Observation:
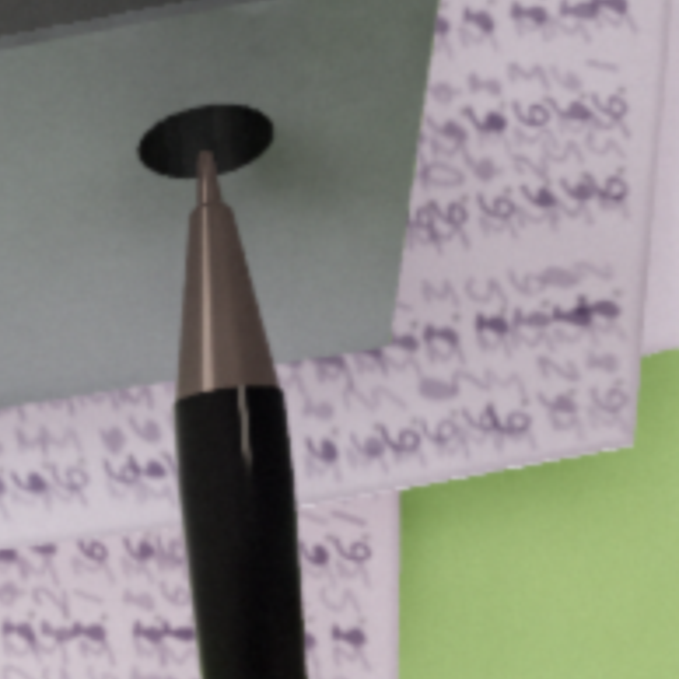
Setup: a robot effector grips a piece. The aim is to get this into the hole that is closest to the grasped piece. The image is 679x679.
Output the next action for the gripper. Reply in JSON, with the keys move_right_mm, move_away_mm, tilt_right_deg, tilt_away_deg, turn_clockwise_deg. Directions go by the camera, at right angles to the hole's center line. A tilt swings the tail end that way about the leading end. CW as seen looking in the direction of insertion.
{"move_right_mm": 0.1, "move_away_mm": 2.3, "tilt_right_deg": 1, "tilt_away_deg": -8, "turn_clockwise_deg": 0}
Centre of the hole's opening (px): (205, 143)
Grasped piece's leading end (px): (204, 149)
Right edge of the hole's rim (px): (274, 131)
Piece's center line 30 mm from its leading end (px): (247, 606)
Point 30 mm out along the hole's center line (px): (254, 581)
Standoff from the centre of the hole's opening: 1.6 mm
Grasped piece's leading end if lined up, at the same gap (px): (208, 166)
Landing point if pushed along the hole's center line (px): (202, 125)
